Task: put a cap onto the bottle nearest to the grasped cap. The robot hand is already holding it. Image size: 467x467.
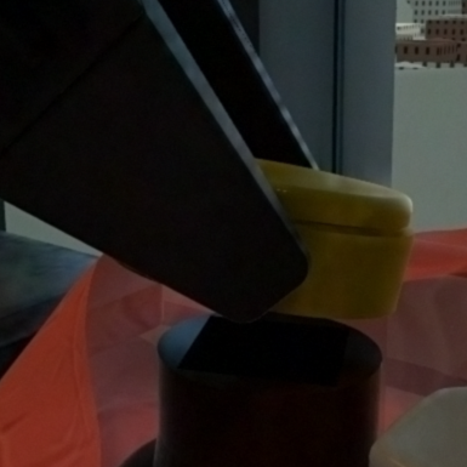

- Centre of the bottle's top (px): [267, 347]
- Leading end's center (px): [249, 275]
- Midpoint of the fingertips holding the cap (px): [302, 274]
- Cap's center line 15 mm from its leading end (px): [269, 170]

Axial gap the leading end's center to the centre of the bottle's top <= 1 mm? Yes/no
No
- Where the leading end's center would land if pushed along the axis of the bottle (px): [249, 346]
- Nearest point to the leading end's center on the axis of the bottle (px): [267, 276]

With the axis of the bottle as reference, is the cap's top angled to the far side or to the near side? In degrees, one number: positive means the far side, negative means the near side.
7

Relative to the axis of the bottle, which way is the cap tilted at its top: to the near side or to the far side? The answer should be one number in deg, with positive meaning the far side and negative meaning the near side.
7

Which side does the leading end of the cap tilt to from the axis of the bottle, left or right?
Left

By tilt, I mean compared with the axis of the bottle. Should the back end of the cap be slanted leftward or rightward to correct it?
It should be slanted leftward.
